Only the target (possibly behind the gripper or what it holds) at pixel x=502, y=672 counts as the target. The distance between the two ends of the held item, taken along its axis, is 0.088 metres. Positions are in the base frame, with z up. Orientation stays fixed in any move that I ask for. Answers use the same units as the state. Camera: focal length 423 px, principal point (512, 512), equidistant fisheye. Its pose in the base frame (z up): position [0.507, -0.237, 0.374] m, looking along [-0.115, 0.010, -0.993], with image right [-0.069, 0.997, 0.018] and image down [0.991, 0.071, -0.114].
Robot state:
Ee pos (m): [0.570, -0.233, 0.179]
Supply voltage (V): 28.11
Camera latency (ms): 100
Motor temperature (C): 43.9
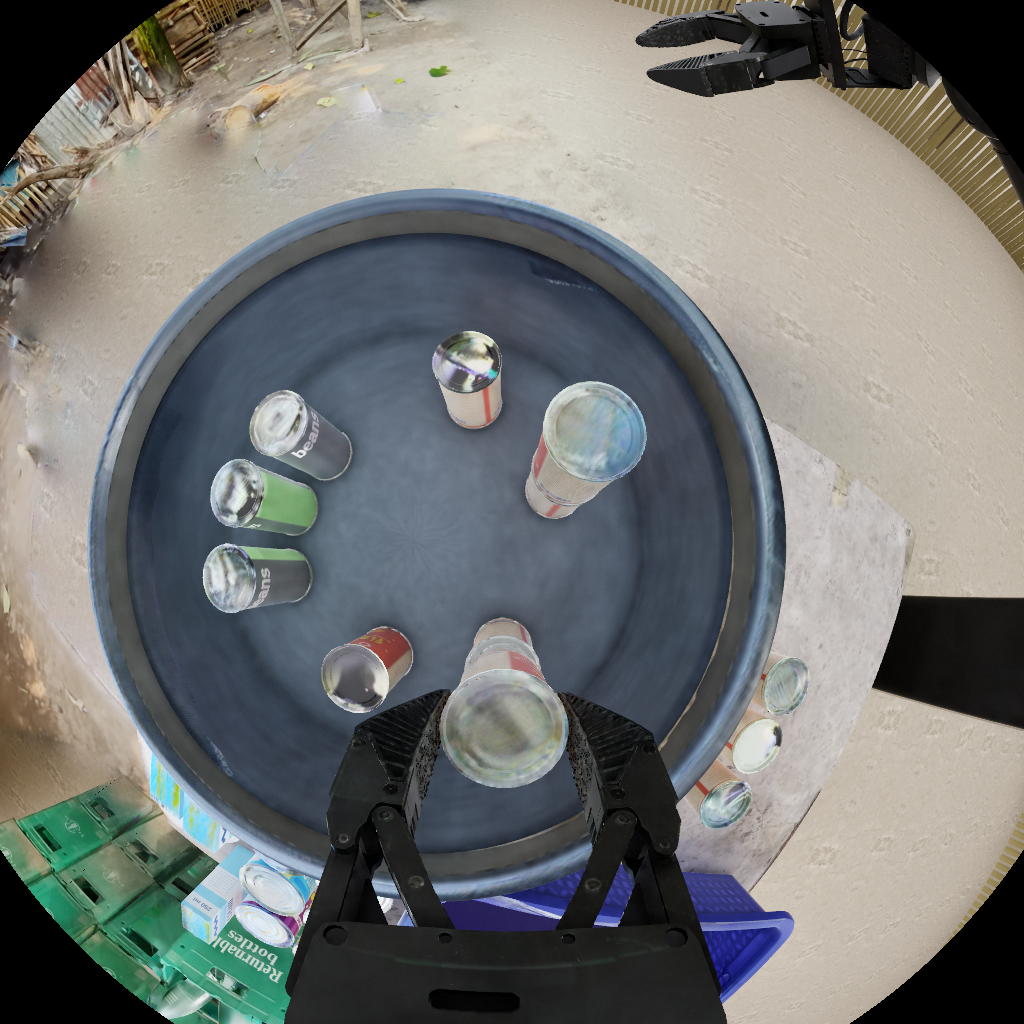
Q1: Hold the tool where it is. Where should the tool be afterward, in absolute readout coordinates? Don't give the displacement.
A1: [0.570, -0.233, 0.179]
